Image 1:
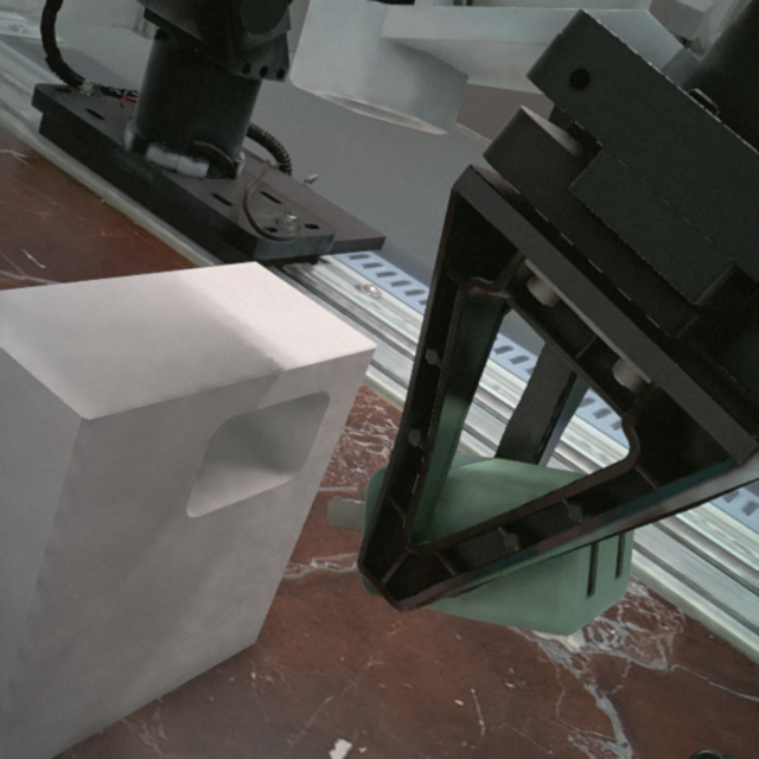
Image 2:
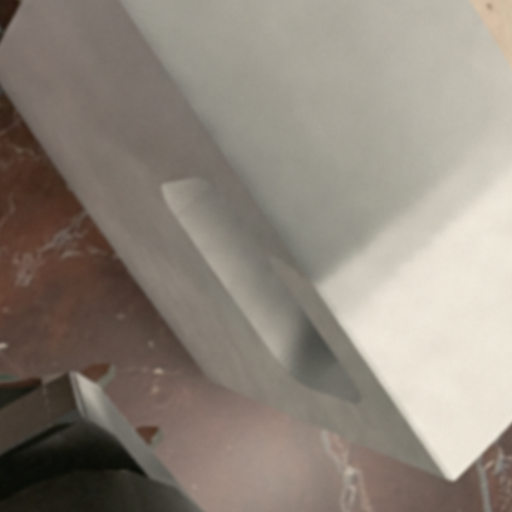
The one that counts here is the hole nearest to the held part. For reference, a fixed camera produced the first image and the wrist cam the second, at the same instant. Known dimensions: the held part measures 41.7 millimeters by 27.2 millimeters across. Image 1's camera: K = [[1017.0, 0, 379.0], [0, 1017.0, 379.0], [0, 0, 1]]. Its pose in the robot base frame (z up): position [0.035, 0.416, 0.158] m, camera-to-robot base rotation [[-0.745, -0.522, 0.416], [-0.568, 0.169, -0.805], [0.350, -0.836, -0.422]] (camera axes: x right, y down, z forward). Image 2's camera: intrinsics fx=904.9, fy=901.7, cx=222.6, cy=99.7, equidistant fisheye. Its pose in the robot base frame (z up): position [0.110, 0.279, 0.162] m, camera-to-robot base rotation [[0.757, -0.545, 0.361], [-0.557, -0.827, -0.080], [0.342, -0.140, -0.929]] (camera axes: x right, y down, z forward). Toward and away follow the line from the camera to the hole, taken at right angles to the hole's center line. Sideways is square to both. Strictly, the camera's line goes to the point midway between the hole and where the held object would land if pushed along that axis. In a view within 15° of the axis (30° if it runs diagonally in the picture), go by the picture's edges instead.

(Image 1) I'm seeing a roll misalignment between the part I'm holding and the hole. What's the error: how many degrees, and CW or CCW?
10° CW

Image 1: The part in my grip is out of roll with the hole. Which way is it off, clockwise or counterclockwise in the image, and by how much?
Clockwise, by 10°.

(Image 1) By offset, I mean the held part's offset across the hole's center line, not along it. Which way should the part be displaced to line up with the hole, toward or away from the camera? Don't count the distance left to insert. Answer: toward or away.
away

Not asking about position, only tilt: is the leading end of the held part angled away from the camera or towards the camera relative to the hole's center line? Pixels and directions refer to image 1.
away

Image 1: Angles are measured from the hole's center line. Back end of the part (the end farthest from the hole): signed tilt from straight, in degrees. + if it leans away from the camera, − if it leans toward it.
-12°

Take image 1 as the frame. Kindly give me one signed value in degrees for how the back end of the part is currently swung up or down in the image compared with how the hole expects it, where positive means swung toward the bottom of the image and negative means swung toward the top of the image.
-23°

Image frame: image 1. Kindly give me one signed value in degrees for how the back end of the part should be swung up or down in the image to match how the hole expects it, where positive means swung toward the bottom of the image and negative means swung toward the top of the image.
+23°
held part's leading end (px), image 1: [343, 506]
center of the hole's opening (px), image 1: [261, 452]
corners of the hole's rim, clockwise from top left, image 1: [215, 421], [335, 386], [299, 477], [180, 523]
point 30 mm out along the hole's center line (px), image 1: [354, 525]
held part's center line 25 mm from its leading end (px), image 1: [443, 525]
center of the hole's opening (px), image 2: [257, 293]
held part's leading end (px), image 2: [128, 397]
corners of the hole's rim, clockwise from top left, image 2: [153, 185], [210, 174], [373, 410], [293, 383]
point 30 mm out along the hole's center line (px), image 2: [103, 414]
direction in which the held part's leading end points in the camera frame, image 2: [0.49, -0.49, 0.72]
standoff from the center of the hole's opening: 26 mm
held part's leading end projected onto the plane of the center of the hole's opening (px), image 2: [262, 291]
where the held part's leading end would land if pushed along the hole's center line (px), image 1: [263, 443]
